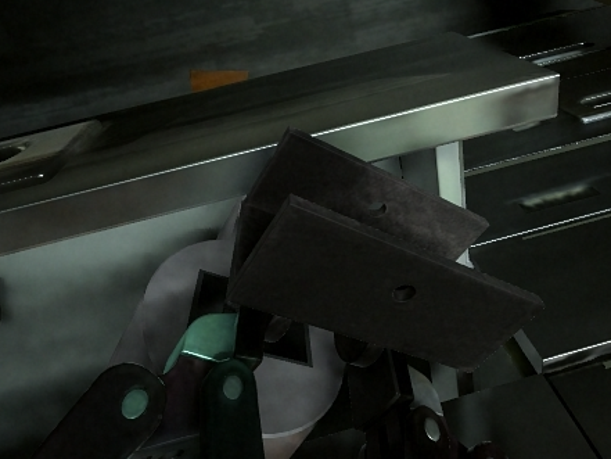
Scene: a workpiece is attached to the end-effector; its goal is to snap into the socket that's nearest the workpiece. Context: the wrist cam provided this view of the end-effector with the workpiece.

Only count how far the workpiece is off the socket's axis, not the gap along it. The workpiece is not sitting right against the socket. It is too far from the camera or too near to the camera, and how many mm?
Too near to the camera, by 13 mm.
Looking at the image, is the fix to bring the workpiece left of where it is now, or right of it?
The fix is to bring it left.
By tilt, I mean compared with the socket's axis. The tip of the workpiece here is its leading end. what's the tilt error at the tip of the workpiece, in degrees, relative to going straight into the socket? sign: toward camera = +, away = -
-3.2°
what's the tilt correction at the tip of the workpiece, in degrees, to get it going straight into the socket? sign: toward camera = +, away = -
+3.2°
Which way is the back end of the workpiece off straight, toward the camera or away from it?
Toward the camera, by 3.2°.
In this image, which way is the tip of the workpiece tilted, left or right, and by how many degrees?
Left, 2.4 degrees
